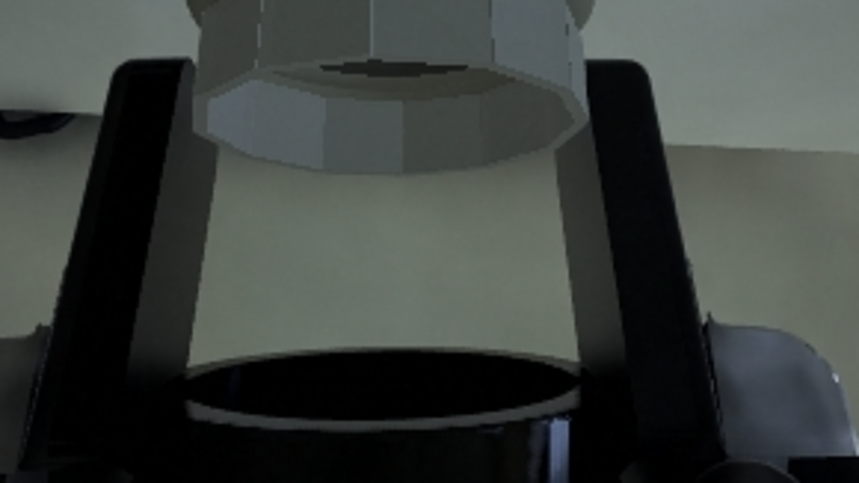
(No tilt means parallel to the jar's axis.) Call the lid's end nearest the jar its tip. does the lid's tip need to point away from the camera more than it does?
yes
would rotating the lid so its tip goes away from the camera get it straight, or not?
yes
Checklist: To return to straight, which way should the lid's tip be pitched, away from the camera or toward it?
The tip should be pitched 12° away from the camera.
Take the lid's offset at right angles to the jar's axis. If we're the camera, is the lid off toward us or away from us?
away from us
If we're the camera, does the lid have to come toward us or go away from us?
toward us
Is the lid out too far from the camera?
Yes
